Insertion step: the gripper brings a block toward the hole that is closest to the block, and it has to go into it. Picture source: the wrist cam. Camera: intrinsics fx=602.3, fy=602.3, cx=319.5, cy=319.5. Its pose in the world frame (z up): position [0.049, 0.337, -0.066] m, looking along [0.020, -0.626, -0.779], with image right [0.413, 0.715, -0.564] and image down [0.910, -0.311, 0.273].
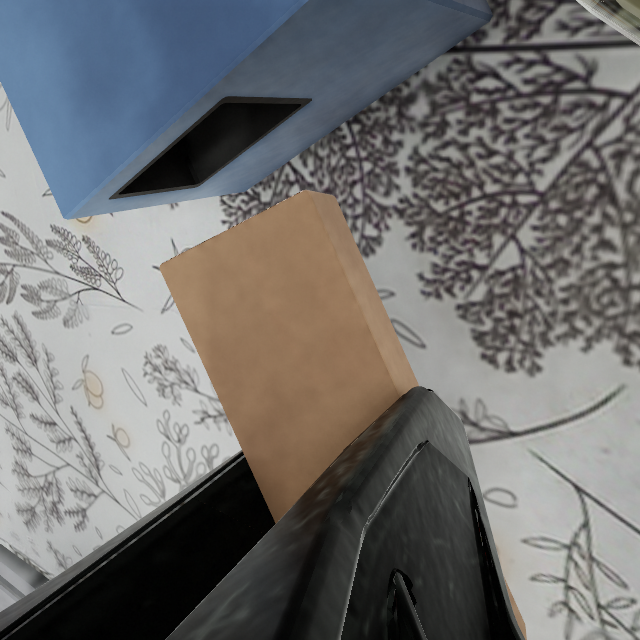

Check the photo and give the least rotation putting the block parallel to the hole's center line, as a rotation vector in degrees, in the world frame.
[0, 0, 1]
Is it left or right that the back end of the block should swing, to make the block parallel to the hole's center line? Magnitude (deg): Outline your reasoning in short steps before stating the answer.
Leading end at (248, 227)
30 mm back along its center line: (330, 410)
If it were straight, that would be at (331, 410)
The difference has a component of 0.8 px left
At about 6.64 px/mm, that's 0.8 / 6.64 = 0.1 mm
Its back end leans asin(0.1 / 30) = 0° that way
Answer: 0 degrees
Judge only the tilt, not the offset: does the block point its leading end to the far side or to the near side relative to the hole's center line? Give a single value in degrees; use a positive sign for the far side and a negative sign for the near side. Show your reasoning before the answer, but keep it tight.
If it were straight, the block would be seen about 80° from end-on
It's seen about 81° from end-on
Its back end leans 81 - 80 = 1° to the far side, so its leading end points to the near side
Answer: -1
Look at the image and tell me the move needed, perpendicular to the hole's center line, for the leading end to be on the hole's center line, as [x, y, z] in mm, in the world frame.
[0.0, -8.7, -8.9]
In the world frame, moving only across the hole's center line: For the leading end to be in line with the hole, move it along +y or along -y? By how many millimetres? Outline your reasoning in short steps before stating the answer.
Move right ≈ -0.6 mm, along [0.00, 0.75, -0.66]
Move to the far side ≈ 12.4 mm, along [0.00, -0.66, -0.75]
y: -0.6 × 0.75 + 12.4 × -0.66 = -8.6 mm
Answer: 8.6 mm -y
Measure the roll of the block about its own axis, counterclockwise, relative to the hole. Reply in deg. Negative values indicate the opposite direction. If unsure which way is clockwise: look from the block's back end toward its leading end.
-21
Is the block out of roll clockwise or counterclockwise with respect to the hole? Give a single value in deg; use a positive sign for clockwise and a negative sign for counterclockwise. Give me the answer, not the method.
+21
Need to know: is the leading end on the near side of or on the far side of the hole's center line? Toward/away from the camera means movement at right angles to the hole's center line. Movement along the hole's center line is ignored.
near side
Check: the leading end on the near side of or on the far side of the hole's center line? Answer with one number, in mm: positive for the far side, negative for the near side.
-12.4
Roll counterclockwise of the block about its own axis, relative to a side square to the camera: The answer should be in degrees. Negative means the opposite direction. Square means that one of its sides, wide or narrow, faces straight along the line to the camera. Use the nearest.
+20
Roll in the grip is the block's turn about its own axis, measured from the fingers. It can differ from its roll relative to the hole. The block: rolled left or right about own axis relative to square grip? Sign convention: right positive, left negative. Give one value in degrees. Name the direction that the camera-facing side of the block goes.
+10
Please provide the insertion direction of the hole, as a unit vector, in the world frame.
[-1.00, 0.00, 0.00]
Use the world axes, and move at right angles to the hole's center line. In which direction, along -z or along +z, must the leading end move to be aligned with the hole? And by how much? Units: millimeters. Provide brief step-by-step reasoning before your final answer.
Move right ≈ -0.6 mm, along [0.00, 0.75, -0.66]
Move to the far side ≈ 12.4 mm, along [0.00, -0.66, -0.75]
z: -0.6 × -0.66 + 12.4 × -0.75 = -8.9 mm
Answer: 8.9 mm -z
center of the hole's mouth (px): (208, 150)
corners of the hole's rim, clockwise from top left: (117, 195), (223, 102), (303, 103), (198, 184)
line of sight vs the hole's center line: 73 degrees
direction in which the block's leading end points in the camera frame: [-0.41, -0.91, -0.03]
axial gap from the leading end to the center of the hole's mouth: 16.8 mm
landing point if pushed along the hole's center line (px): (201, 124)
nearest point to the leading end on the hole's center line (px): (250, 240)
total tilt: 1 degree
